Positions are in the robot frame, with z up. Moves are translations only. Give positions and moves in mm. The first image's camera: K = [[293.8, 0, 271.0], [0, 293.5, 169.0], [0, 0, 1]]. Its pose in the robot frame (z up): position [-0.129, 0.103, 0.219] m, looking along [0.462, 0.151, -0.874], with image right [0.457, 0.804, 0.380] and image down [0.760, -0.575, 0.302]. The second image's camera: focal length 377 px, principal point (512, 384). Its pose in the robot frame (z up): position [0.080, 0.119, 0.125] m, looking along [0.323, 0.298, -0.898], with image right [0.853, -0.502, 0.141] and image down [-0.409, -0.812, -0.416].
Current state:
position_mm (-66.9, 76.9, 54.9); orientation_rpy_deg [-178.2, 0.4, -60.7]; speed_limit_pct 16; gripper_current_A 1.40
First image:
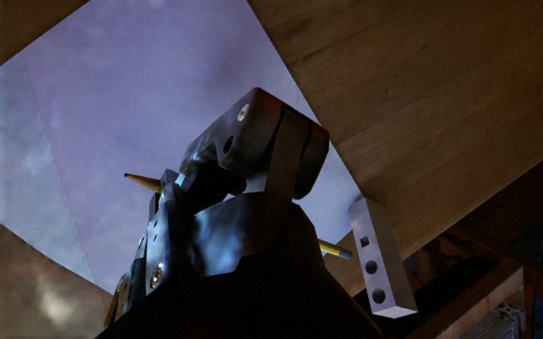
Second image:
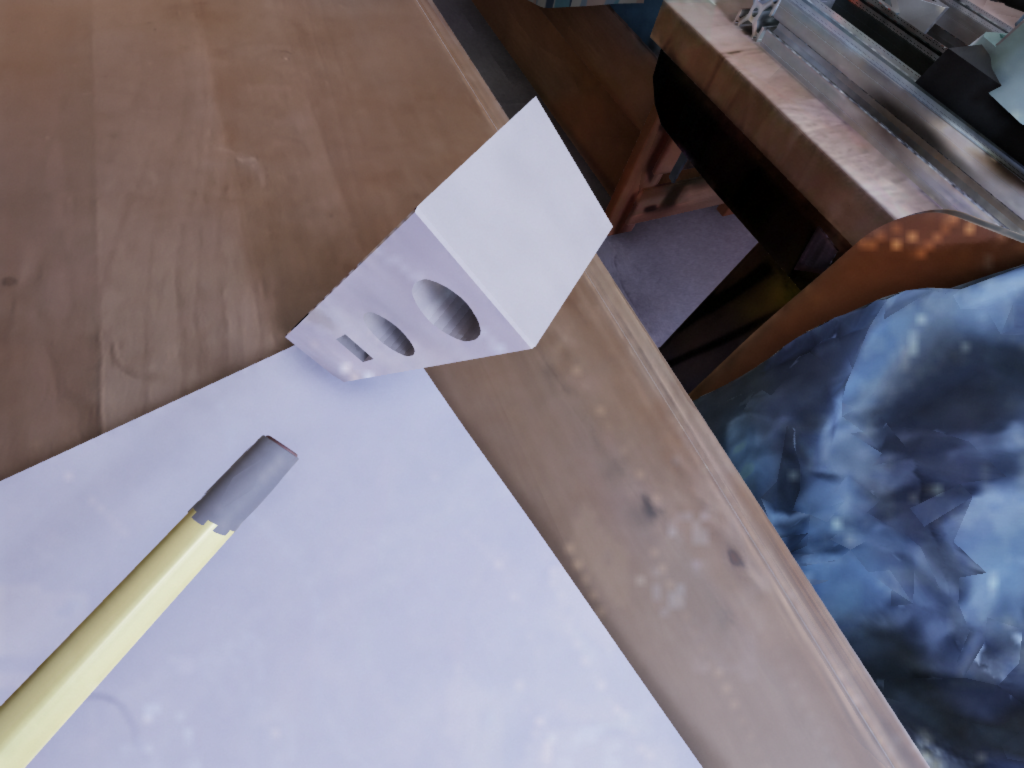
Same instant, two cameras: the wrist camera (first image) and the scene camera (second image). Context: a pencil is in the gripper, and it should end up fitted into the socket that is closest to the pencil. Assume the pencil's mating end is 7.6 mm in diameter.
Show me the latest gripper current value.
1.40 A
